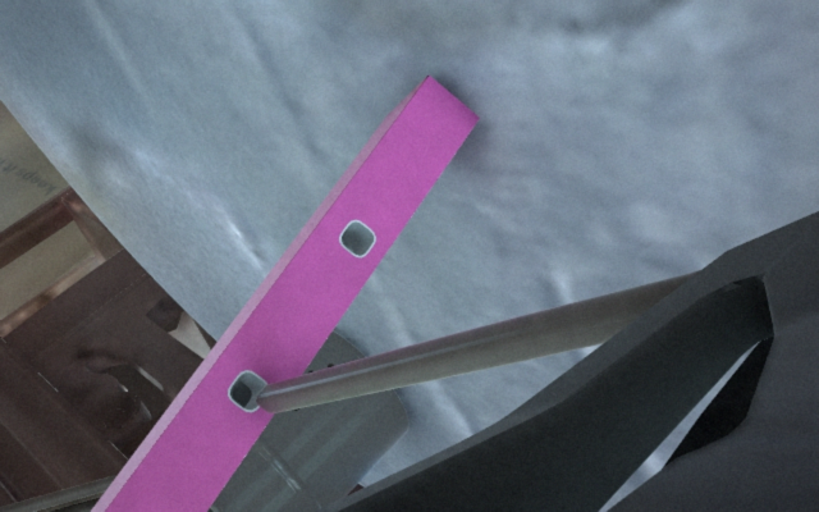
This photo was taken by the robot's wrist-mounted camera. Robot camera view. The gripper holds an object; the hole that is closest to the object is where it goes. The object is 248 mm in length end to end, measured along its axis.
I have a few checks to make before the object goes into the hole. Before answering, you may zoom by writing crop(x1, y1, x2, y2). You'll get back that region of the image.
crop(180, 310, 320, 450)
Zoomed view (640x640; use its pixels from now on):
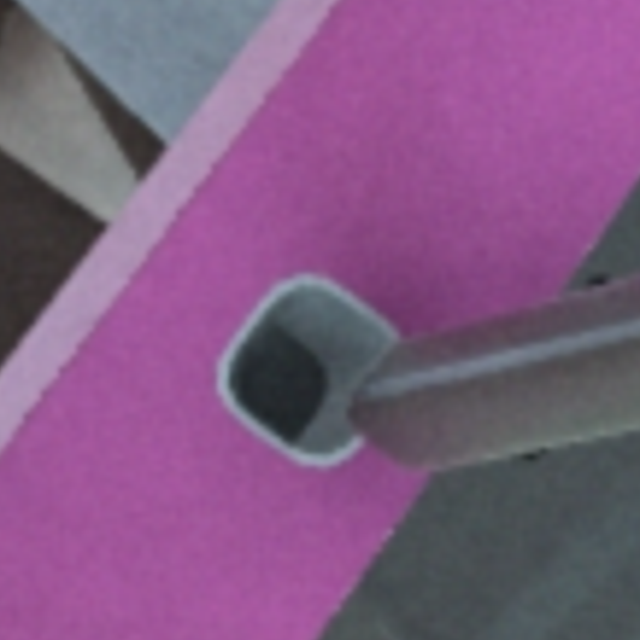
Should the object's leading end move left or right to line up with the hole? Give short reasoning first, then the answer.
Leading end at (405, 407), hole at (313, 370)
Gap along the axis ≈ 3.4 mm
Pushed straight in, it lands at (390, 411)
Its miss has a component of 78.0 px right
Scale that way ≈ 19.98 px/mm
Offset = 78.0 / 19.98 = 3.9 mm
Final answer: left
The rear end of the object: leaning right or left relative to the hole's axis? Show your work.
Leading end at (405, 407)
20 mm back along its center line: (570, 368)
If it were straight, that would be at (508, 381)
The difference has a component of 63.3 px right
At about 21.73 px/mm, that's 63.3 / 21.73 = 2.9 mm
Its rear end leans asin(2.9 / 20) = 8° that way, so its leading end points left
Final answer: right
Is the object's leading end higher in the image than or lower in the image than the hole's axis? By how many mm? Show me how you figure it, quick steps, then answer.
Leading end at (405, 407), hole at (313, 370)
Gap along the axis ≈ 3.4 mm
Pushed straight in, it lands at (390, 411)
Its miss has a component of 39.3 px toward the bottom of the picture
Scale that way ≈ 20.2 px/mm
Offset = 39.3 / 20.2 = 1.9 mm
Final answer: lower, 1.9 mm
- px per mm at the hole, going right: 20.1
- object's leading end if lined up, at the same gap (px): (328, 365)
